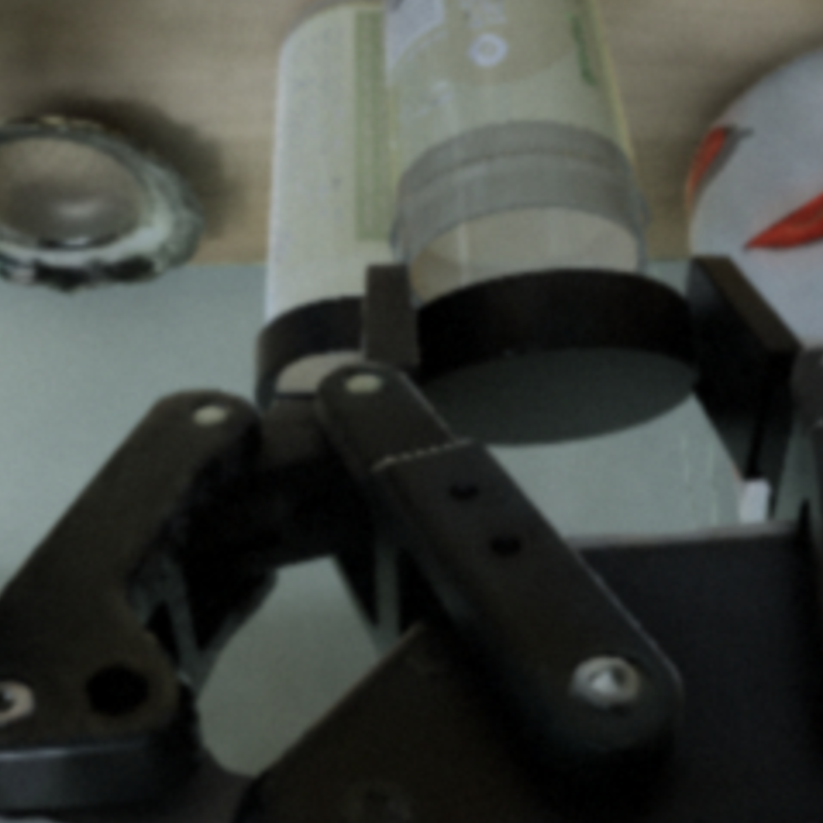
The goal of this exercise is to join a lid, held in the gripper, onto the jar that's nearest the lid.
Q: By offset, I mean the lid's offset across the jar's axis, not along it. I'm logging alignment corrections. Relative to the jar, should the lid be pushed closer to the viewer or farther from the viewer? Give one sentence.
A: It should be pushed farther from the viewer.
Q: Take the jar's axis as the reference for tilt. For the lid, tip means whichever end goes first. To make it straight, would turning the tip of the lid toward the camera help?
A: No
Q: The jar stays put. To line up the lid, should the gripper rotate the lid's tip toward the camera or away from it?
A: Rotate the tip 5° away from the camera.
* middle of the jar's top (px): (525, 275)
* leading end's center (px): (542, 334)
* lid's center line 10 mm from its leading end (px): (548, 388)
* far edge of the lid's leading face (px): (547, 383)
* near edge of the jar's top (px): (515, 202)
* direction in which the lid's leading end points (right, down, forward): [-0.03, -0.91, 0.42]
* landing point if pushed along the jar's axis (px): (534, 262)
